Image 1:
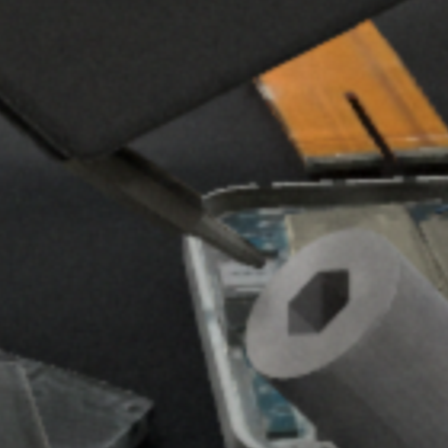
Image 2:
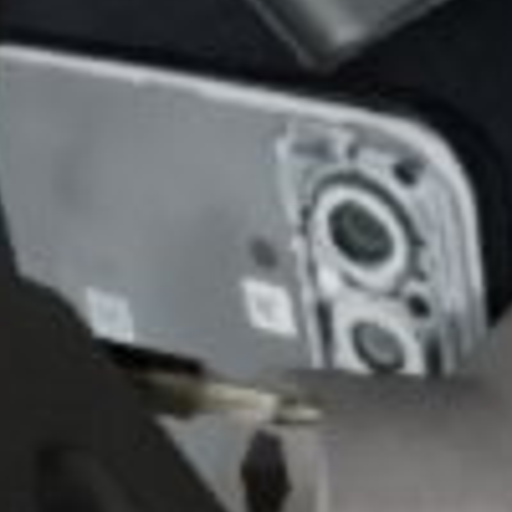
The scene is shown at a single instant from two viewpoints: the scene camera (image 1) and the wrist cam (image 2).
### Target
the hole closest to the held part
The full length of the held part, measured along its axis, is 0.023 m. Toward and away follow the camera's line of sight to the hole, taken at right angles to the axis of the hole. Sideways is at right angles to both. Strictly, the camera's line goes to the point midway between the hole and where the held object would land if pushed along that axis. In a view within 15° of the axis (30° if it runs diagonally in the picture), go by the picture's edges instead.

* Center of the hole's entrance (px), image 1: [318, 302]
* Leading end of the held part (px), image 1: [262, 263]
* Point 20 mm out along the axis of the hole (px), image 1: [178, 163]
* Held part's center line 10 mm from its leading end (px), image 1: [182, 212]
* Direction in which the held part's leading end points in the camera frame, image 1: [0.69, 0.45, 0.56]
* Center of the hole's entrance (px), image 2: [264, 478]
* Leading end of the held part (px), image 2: [316, 417]
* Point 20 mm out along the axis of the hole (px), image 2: [3, 471]
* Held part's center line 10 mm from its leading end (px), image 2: [182, 387]
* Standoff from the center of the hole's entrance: 1 mm
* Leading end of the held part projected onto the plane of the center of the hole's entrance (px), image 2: [325, 417]
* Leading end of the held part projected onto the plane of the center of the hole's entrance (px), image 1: [266, 268]

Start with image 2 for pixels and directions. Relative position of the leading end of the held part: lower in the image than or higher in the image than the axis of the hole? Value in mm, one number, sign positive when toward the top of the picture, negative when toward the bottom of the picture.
4

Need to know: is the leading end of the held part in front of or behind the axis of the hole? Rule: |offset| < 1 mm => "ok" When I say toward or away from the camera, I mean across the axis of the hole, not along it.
In front
